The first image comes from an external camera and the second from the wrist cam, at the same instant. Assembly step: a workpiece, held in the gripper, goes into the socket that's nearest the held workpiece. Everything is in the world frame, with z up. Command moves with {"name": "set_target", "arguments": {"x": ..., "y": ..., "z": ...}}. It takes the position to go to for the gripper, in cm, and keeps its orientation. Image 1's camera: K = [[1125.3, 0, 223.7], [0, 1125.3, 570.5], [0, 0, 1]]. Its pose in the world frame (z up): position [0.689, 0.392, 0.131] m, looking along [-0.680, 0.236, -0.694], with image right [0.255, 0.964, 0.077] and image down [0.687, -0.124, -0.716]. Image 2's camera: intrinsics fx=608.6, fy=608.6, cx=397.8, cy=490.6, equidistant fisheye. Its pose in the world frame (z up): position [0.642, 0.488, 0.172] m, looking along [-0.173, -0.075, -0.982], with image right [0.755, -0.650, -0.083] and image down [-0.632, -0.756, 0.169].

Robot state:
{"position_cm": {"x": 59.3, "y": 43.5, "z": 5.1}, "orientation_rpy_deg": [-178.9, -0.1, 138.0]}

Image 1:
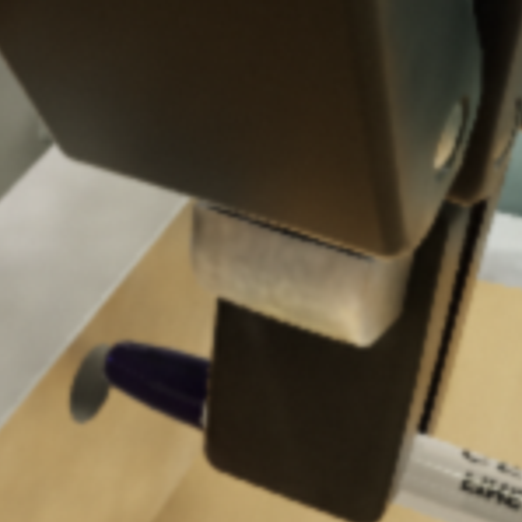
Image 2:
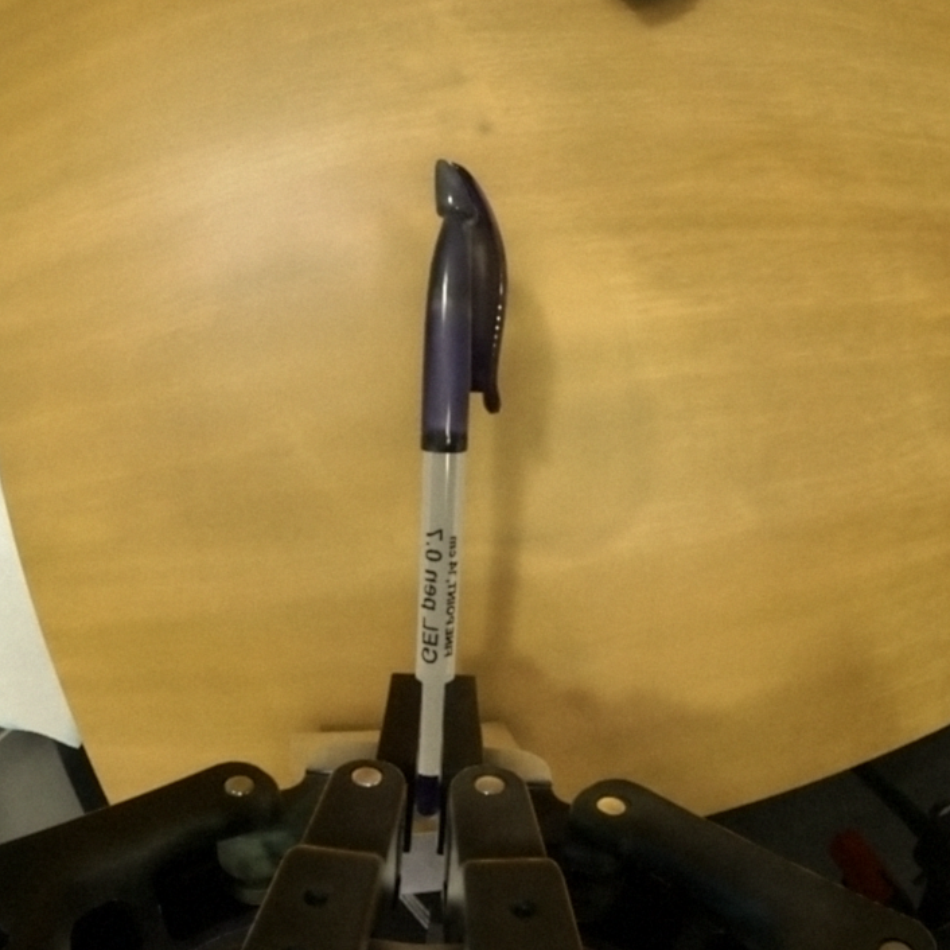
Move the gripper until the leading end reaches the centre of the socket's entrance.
{"name": "set_target", "arguments": {"x": 58.9, "y": 43.4, "z": 4.5}}
